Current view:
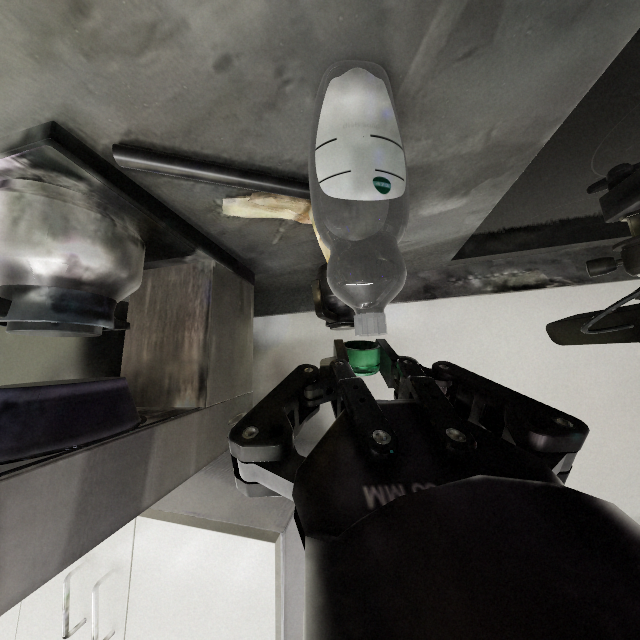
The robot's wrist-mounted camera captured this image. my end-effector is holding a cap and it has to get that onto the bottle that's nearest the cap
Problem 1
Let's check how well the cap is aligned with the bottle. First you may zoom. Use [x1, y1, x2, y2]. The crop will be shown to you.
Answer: [310, 290, 410, 390]
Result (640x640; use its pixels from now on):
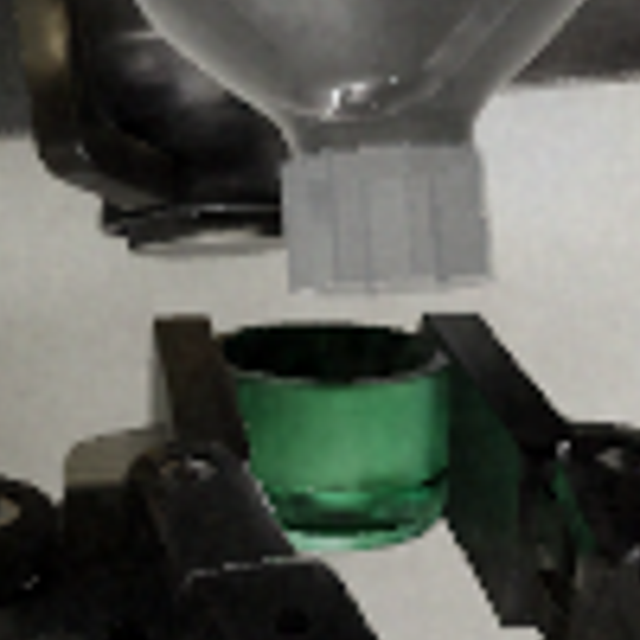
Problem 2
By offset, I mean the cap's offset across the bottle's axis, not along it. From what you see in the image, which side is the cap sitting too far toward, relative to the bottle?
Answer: The left
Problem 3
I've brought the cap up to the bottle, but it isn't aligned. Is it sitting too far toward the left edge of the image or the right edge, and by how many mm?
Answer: The left edge, 8.9 mm
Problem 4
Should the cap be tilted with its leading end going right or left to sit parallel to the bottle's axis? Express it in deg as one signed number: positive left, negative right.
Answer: +4
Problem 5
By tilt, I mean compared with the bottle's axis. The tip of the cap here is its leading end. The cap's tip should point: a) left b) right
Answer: a
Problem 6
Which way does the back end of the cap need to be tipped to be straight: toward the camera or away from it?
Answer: The back end needs to be tipped toward the camera.
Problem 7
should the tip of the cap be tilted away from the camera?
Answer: yes
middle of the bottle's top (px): (392, 289)
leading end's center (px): (322, 349)
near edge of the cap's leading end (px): (318, 384)
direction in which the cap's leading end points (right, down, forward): [-0.03, -0.99, -0.14]
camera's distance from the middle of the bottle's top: 16.7 cm
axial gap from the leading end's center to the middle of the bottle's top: 6.9 mm
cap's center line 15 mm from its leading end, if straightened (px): (332, 474)
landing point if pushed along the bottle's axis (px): (318, 293)
